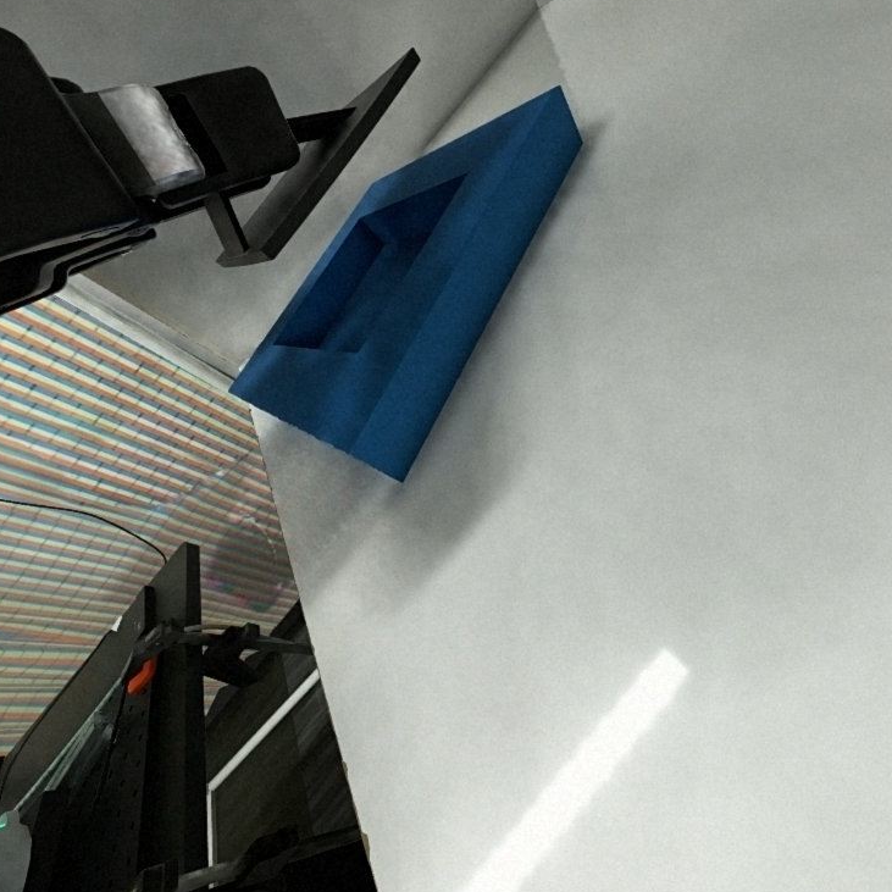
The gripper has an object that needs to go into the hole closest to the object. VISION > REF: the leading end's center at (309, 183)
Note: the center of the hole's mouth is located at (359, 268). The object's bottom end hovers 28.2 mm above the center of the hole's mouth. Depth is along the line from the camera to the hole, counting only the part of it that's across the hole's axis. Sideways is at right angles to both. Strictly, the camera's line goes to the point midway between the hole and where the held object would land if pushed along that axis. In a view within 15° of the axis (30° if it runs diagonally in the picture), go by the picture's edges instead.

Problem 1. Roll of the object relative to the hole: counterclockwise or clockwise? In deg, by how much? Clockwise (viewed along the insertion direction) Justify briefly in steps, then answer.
Across its leading end, its midline runs from (246, 267) to (367, 106)
Matched to the hole, that would run from (249, 266) to (361, 111)
So it's rolled about 6° clockwise
=> 6 degrees clockwise
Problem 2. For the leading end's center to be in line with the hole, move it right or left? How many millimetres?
8.2 mm left
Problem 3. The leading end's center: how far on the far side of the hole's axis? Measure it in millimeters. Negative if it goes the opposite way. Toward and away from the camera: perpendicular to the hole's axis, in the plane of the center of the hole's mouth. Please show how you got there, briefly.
Leading end at (309, 183), hole at (359, 268)
Gap along the axis ≈ 28.2 mm
Pushed straight in, it lands at (371, 249)
Its miss has a component of 4.0 px away from the camera
Scale that way ≈ 0.91 px/mm
Offset = 4.0 / 0.91 = 4.4 mm
=> 4.4
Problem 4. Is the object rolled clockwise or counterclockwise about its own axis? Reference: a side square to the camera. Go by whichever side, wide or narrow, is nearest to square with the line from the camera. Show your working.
Across its leading end, its midline runs from (246, 267) to (367, 106)
Square to the camera, that would run from (242, 262) to (382, 98)
So it's rolled about 23° counterclockwise
=> Counterclockwise
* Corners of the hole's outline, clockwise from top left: (359, 217), (468, 172), (357, 353), (272, 344)
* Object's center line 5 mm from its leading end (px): (296, 170)
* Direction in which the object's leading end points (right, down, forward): [0.61, 0.49, 0.62]
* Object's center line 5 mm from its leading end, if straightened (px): (296, 170)
